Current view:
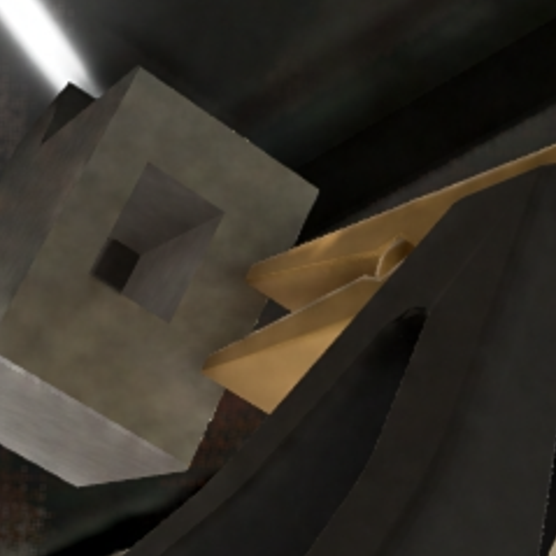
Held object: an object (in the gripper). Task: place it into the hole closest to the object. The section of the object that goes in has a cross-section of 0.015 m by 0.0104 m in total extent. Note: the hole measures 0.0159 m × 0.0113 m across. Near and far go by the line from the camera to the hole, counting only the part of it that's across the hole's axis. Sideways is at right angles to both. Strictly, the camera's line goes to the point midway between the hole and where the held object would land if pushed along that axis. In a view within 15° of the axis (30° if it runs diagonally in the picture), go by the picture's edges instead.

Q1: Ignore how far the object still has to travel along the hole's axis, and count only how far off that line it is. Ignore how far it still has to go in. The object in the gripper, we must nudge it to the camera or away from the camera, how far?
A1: To the camera, 7.5 mm.
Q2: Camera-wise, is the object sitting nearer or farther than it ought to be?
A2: farther
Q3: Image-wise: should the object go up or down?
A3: Up
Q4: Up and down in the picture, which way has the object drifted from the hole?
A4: Down
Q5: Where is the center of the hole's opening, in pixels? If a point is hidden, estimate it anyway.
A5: (158, 242)
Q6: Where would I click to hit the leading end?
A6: (261, 339)
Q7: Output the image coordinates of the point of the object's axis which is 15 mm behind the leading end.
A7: (321, 320)
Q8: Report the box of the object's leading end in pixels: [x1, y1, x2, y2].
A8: [200, 265, 319, 415]
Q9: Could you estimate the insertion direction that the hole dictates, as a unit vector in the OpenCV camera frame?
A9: [-0.46, 0.15, 0.88]
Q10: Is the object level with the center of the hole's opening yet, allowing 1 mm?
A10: Yes
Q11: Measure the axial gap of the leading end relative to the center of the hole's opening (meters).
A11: 0.0005
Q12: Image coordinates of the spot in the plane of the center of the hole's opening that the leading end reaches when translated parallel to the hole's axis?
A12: (259, 340)
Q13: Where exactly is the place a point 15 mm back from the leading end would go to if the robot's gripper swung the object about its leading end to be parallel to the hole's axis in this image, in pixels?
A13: (322, 320)
